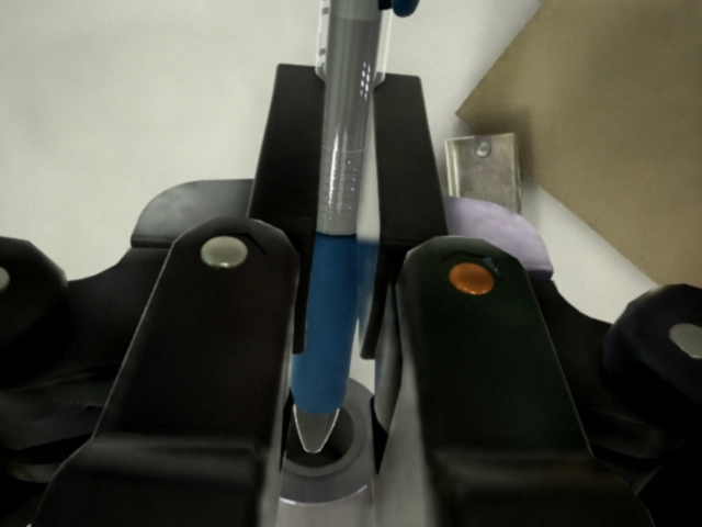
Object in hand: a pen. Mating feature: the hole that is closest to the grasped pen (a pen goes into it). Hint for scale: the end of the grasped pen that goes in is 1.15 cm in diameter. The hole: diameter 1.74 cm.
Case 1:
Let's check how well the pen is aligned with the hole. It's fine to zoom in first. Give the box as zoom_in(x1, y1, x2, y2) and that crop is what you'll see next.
zoom_in(140, 257, 410, 527)
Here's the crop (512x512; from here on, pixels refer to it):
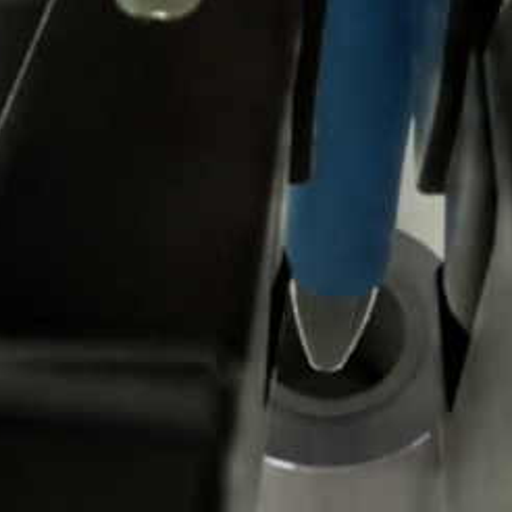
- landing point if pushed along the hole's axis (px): (326, 360)
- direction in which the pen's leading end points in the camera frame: [-0.11, 0.83, 0.55]
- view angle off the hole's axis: 33°
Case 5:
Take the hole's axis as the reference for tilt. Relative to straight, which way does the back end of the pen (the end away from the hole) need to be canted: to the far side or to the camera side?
Camera side
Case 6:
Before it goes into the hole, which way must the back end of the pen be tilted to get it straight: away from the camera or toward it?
The back end must be tilted 8° toward the camera.
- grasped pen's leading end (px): (326, 358)
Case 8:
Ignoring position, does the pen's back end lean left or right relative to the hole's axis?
right
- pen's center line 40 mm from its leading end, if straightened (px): (327, 108)
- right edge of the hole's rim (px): (406, 328)
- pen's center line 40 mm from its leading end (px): (357, 67)
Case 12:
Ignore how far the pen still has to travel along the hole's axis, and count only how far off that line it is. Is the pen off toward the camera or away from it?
toward
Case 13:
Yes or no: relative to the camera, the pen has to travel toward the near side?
No
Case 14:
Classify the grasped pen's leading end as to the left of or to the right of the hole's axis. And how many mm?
0 mm
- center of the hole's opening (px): (330, 329)
